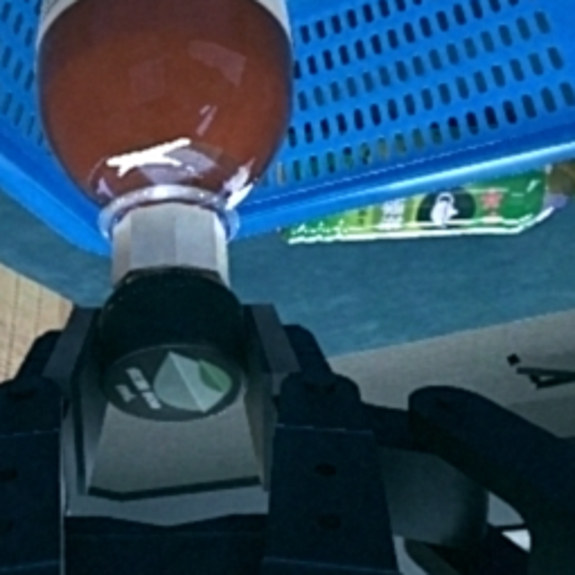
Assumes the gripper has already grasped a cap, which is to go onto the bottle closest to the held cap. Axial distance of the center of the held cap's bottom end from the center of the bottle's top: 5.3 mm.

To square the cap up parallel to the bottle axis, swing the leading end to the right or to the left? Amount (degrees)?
0.2° left
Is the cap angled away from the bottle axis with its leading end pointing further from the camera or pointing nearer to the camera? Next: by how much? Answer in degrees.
15.6° further
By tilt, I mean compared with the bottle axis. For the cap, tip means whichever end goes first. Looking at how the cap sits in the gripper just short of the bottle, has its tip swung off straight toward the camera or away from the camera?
Its tip has swung 15.6° away from the camera.
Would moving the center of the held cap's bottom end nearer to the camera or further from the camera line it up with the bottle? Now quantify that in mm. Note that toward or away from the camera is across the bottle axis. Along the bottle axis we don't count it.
3.3 mm nearer
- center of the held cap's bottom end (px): (172, 317)
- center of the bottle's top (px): (170, 288)
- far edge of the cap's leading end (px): (173, 358)
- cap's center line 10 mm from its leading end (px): (173, 357)
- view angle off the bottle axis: 66.1°
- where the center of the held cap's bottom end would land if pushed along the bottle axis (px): (171, 294)
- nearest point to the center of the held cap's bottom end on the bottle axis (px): (171, 311)
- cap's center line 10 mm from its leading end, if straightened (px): (173, 363)
